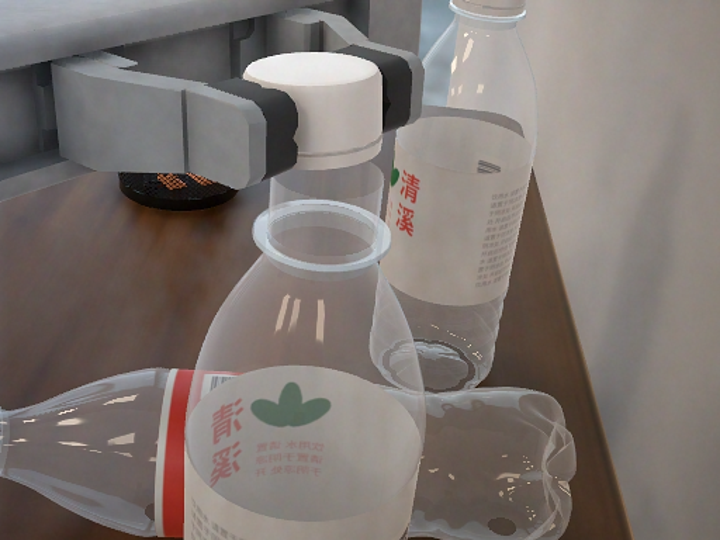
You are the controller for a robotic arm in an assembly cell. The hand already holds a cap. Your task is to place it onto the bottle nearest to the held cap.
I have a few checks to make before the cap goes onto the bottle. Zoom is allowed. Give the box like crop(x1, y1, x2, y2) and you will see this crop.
crop(160, 40, 460, 340)
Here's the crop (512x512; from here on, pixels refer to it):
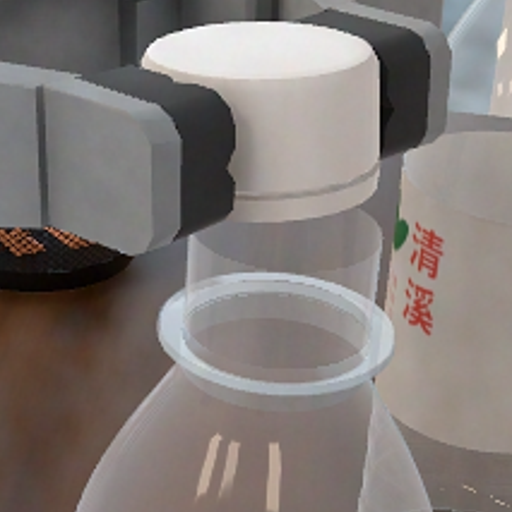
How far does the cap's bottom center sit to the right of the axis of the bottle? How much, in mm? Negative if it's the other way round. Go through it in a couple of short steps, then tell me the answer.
Bottom at (261, 182), bottle at (277, 321)
Gap along the axis ≈ 20.5 mm
Pushed straight on, it lands at (250, 317)
Its miss has a component of 26.8 px to the left
Scale that way ≈ 7.21 px/mm
Offset = 26.8 / 7.21 = 3.7 mm
Answer: -3.7
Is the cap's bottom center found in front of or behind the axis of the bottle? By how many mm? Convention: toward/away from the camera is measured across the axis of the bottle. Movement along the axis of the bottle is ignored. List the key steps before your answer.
Bottom at (261, 182), bottle at (277, 321)
Gap along the axis ≈ 20.5 mm
Pushed straight on, it lands at (250, 317)
Its miss has a component of 1.9 px away from the viewer
Scale that way ≈ 3.39 px/mm
Offset = 1.9 / 3.39 = 0.6 mm
Answer: 0.6 mm behind
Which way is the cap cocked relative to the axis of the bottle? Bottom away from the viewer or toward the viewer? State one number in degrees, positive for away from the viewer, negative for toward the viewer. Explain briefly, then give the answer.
If it were straight, the cap would be seen about 66° from end-on
It's seen about 71° from end-on
Its rear end leans 71 - 66 = 5° away from the viewer, so its bottom points toward the viewer
Answer: -5
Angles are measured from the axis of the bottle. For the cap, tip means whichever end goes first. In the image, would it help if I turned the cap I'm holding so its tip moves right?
No
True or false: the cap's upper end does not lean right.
true
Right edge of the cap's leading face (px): (378, 183)
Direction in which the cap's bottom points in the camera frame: [-0.01, 0.90, 0.43]
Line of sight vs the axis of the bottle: 62°
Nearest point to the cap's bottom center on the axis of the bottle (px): (289, 187)
